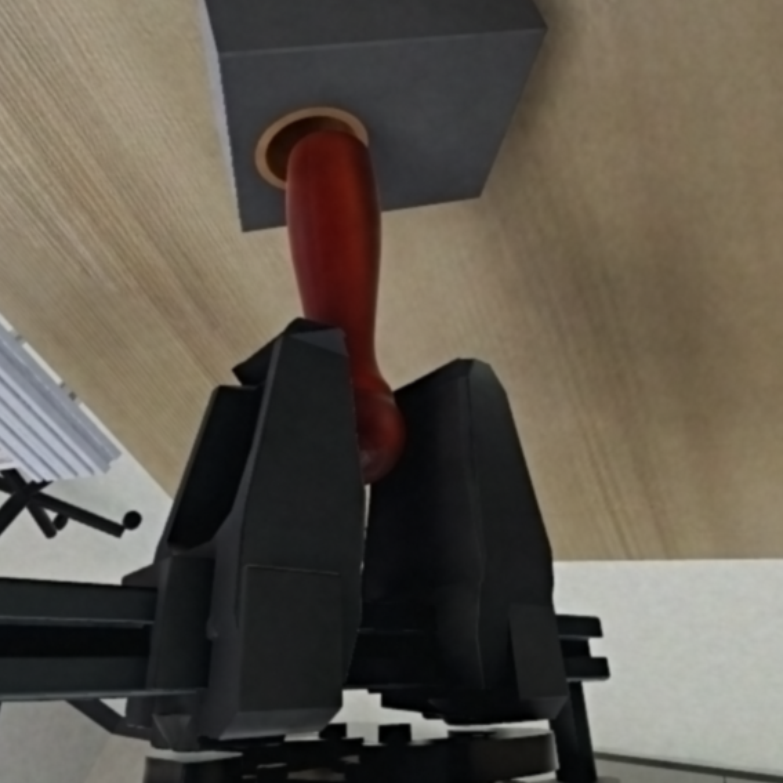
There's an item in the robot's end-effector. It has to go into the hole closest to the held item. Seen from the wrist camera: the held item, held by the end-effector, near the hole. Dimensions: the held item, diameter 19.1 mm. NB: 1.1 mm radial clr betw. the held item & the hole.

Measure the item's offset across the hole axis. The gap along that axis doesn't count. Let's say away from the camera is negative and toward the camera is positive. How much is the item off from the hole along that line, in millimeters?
+4 mm

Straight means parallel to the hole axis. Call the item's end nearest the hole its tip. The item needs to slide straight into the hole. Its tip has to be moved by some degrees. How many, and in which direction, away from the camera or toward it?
9 degrees, toward the camera.

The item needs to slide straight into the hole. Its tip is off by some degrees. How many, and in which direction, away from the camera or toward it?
9 degrees, away from the camera.

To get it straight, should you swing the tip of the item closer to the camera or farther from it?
closer

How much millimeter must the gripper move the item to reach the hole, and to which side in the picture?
3 mm to the left

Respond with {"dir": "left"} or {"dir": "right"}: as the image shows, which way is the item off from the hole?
{"dir": "right"}

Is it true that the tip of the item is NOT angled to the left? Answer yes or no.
yes
